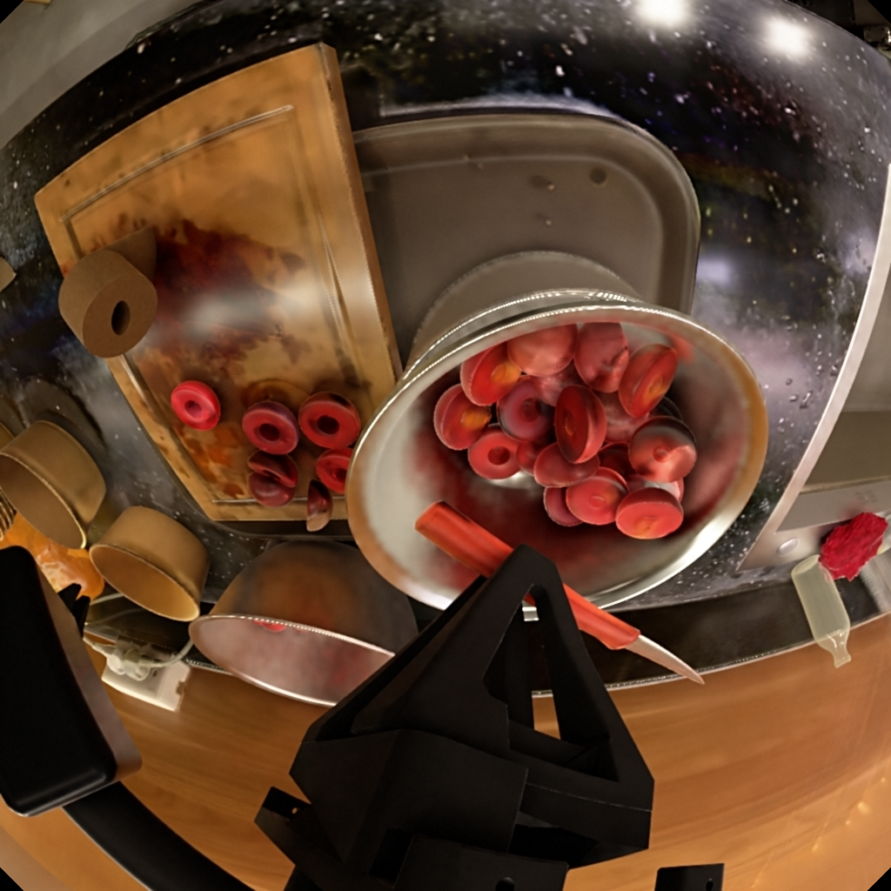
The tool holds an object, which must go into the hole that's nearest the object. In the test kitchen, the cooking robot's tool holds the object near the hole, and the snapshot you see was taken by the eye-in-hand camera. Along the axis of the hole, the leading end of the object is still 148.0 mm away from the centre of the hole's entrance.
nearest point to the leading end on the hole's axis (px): (390, 557)
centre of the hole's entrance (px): (121, 318)
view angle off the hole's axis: 41.4°
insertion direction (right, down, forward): [-0.80, -0.59, 0.06]
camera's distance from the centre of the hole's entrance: 19.9 cm
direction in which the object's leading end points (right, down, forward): [-0.81, -0.58, -0.11]
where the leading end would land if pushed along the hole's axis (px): (143, 283)
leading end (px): (423, 513)
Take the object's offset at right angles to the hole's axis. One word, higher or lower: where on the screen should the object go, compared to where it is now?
lower
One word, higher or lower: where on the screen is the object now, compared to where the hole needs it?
higher
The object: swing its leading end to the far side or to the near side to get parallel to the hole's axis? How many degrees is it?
far side, 9.4°
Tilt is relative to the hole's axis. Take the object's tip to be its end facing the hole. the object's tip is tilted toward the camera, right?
yes
